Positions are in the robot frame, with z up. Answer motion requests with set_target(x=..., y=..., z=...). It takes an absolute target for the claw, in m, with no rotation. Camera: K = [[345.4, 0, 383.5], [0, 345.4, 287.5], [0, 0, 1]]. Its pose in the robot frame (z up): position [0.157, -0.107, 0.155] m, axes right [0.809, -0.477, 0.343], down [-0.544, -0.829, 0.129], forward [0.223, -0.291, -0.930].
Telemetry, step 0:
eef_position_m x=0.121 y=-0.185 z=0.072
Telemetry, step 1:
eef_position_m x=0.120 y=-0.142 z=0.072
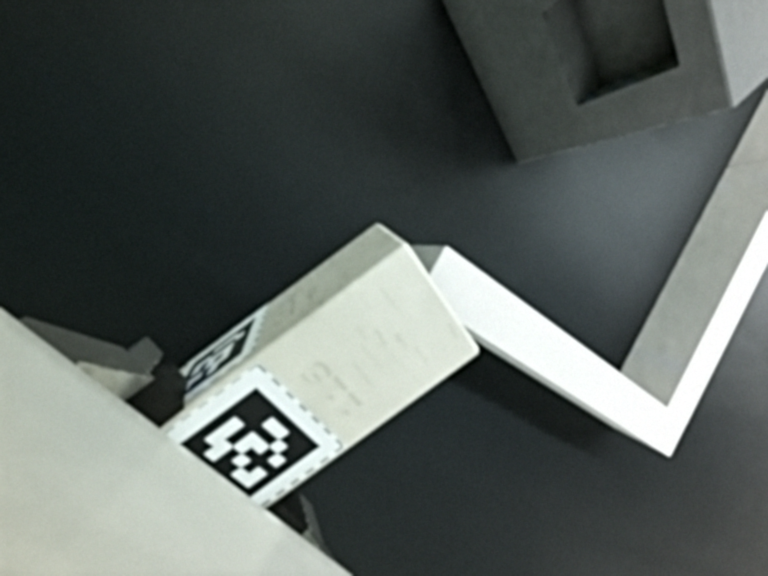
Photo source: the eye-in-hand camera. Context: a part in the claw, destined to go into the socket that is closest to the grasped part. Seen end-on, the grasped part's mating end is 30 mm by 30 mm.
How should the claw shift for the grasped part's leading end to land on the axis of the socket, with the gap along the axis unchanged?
set_target(x=0.118, y=-0.122, z=0.066)
